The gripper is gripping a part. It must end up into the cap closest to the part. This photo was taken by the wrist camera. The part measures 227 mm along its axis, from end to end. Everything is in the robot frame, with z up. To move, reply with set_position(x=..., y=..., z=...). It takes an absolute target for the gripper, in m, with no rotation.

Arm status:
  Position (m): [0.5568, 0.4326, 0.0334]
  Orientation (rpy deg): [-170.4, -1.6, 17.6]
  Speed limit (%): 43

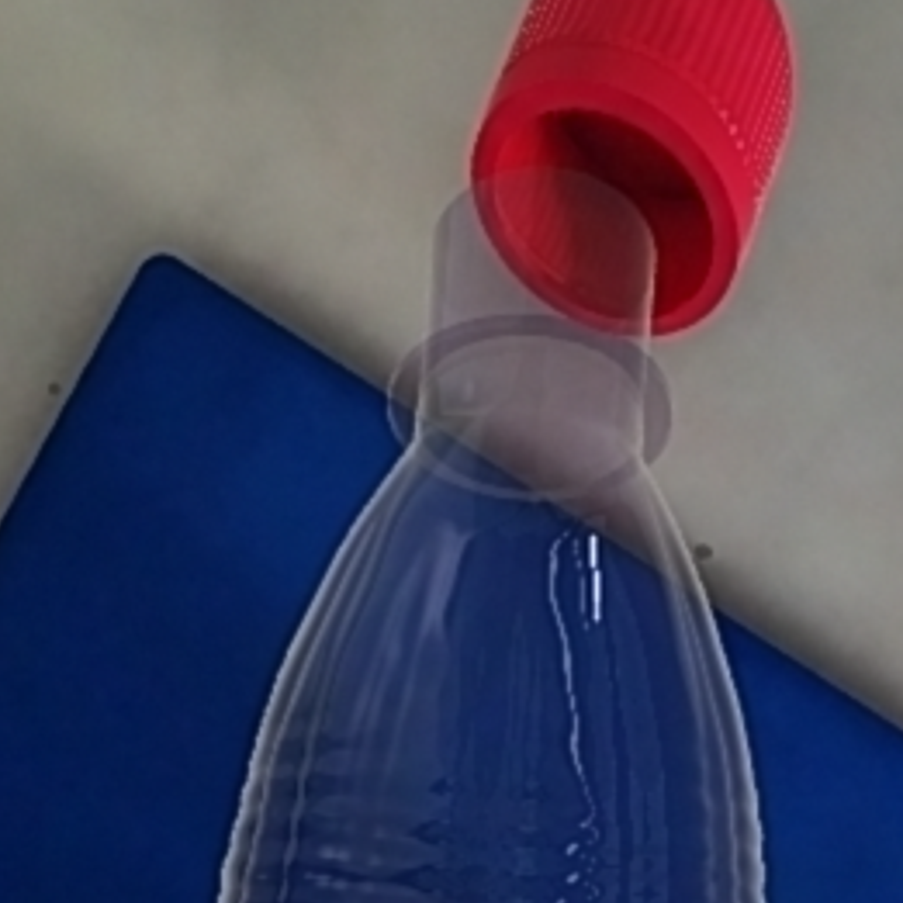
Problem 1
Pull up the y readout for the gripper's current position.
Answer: 0.4326 m
